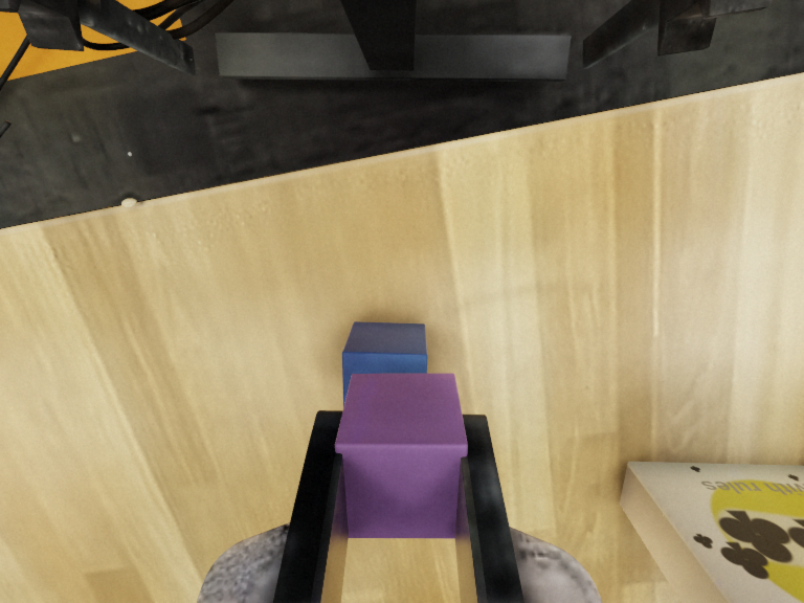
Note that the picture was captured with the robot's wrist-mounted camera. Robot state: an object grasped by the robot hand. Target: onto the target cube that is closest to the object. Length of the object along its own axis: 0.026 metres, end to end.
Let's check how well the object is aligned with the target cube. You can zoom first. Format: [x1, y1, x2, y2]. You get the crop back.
[310, 270, 570, 530]
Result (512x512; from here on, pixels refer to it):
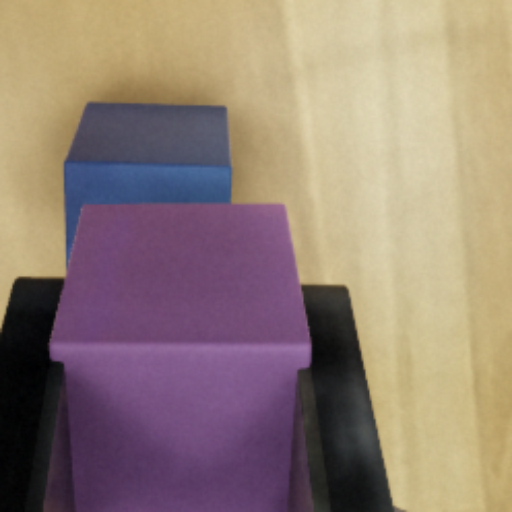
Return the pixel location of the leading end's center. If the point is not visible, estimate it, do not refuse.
(185, 284)
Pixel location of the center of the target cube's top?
(146, 239)
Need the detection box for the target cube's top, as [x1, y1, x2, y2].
[61, 160, 233, 313]
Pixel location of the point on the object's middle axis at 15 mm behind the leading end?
(183, 368)
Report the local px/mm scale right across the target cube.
6.5
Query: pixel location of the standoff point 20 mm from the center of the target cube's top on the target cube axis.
(136, 318)
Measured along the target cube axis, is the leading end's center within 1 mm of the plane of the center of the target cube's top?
no
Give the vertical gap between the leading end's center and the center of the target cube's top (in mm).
18.7
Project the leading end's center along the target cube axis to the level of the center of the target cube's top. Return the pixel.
(187, 214)
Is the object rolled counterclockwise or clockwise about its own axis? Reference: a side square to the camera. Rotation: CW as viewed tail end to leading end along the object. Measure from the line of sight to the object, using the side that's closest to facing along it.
counterclockwise
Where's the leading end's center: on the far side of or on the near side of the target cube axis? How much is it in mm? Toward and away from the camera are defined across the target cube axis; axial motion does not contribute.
4.9 mm to the near side
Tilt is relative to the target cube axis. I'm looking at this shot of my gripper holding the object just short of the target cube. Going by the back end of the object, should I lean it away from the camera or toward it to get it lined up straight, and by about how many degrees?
Toward the camera, 4°
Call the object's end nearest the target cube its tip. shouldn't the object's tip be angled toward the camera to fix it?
no
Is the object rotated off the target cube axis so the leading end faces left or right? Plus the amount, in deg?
1° left
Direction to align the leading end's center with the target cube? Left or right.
left
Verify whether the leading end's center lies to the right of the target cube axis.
yes
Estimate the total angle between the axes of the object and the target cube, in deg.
4
